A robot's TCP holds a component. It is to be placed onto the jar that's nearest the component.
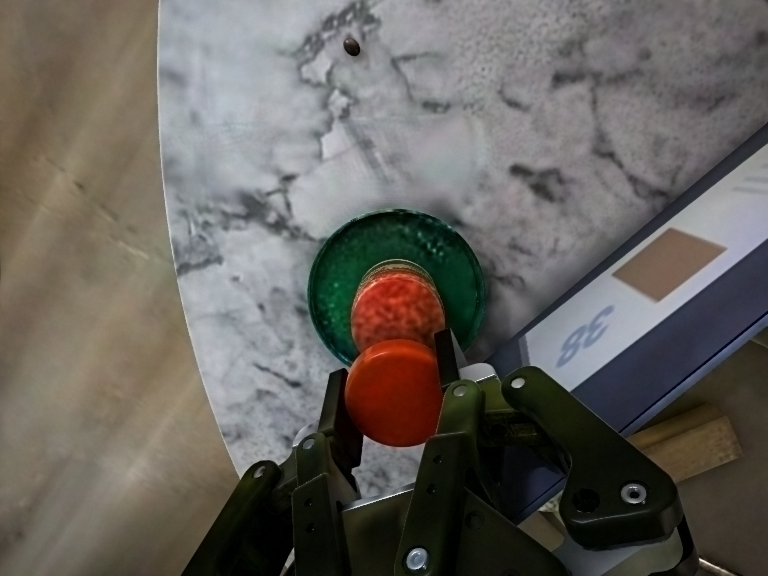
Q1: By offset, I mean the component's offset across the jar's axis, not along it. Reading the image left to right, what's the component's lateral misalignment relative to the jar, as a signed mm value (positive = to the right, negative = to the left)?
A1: +2.2 mm
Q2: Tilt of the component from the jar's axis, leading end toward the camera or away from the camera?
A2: toward
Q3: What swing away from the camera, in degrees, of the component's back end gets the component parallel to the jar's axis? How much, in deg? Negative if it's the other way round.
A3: -7
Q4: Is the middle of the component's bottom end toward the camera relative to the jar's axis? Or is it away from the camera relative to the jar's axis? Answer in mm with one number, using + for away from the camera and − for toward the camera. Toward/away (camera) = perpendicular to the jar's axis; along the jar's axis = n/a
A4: +21.3
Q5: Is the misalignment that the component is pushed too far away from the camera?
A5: Yes
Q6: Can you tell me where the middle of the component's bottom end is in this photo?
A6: (399, 387)
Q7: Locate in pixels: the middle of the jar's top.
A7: (398, 327)
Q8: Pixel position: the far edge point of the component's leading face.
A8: (397, 433)
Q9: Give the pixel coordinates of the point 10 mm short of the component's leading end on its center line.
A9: (398, 401)
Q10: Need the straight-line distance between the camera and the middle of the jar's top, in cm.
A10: 20.4 cm
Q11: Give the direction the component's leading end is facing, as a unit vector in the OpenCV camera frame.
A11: [0.07, -0.33, 0.94]
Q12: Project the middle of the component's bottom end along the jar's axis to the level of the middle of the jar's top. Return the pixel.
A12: (400, 375)
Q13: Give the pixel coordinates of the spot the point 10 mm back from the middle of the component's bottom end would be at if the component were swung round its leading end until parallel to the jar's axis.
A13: (399, 399)
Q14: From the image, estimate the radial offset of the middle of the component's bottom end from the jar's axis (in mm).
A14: 21.4
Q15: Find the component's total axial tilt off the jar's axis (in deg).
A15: 7
